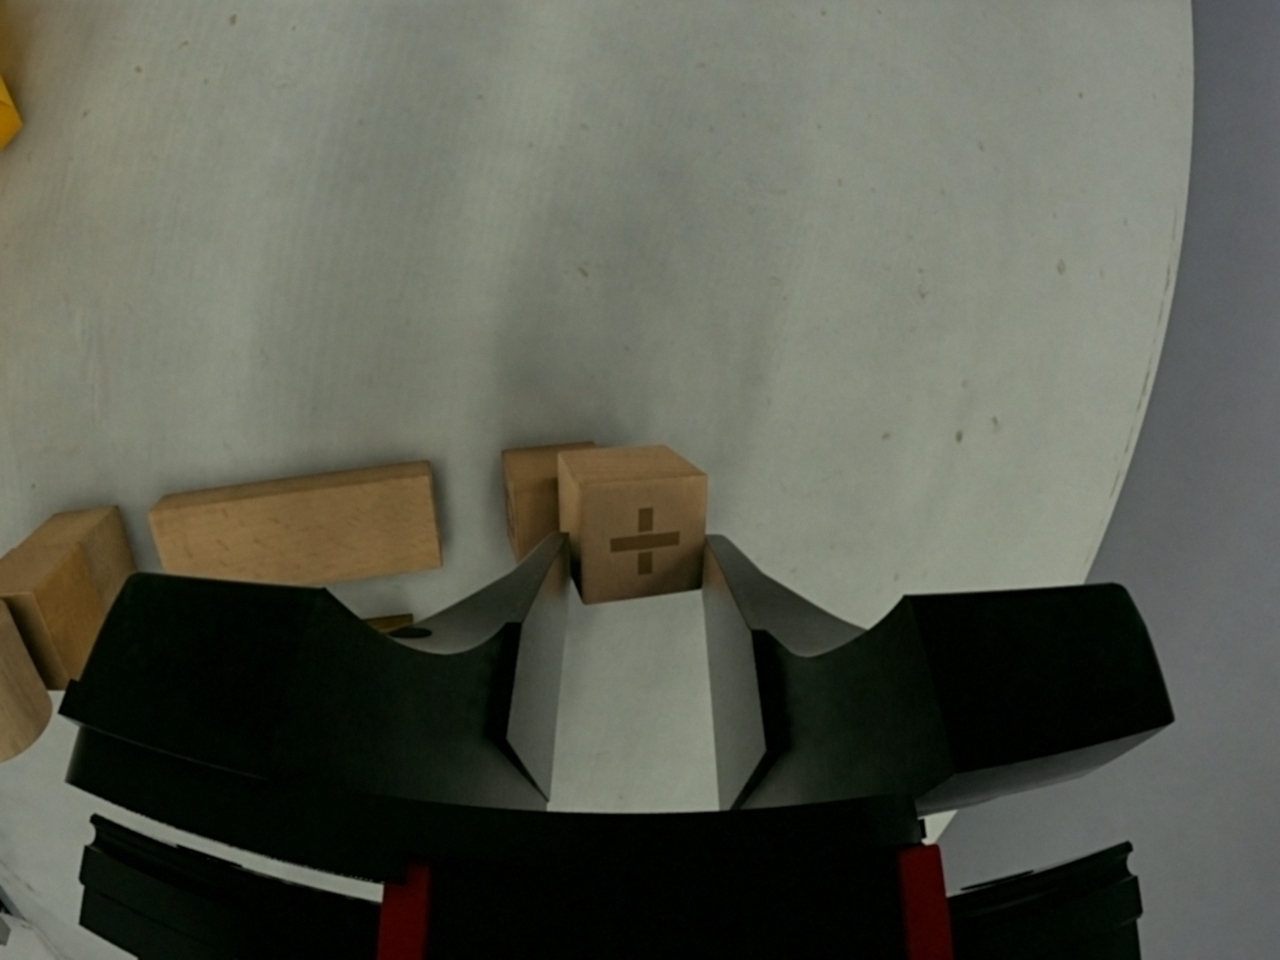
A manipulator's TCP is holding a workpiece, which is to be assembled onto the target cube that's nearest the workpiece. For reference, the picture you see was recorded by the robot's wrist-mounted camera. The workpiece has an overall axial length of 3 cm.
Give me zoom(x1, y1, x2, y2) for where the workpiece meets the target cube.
zoom(460, 320, 810, 670)
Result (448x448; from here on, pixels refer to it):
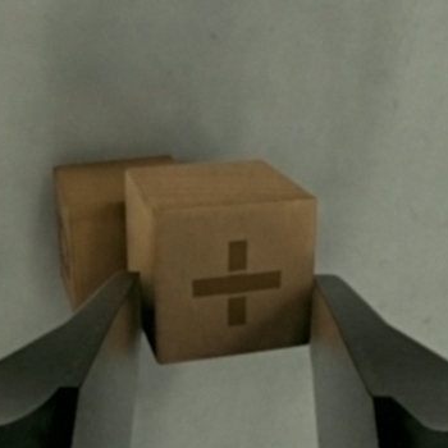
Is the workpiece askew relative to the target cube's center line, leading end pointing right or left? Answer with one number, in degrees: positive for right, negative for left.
+2.6
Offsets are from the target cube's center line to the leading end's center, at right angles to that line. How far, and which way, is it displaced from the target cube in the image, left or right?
11.3 mm right
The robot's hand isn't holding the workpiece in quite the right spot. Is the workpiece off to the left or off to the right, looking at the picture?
It's off to the right.
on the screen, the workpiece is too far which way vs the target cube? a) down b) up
b
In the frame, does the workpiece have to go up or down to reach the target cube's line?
It has to go down in the frame.
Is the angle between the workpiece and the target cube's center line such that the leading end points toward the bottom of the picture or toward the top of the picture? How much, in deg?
down, 3.7°
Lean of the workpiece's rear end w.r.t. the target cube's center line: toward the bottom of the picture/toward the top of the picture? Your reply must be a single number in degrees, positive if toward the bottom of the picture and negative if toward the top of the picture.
-3.7
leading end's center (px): (195, 230)
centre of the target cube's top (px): (142, 265)
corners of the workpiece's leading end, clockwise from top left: (124, 167), (263, 158), (261, 287), (128, 301)
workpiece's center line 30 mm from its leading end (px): (237, 283)
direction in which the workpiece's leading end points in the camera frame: [-0.29, -0.29, 0.91]
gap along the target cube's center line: 3.1 mm
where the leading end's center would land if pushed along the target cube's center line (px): (191, 225)
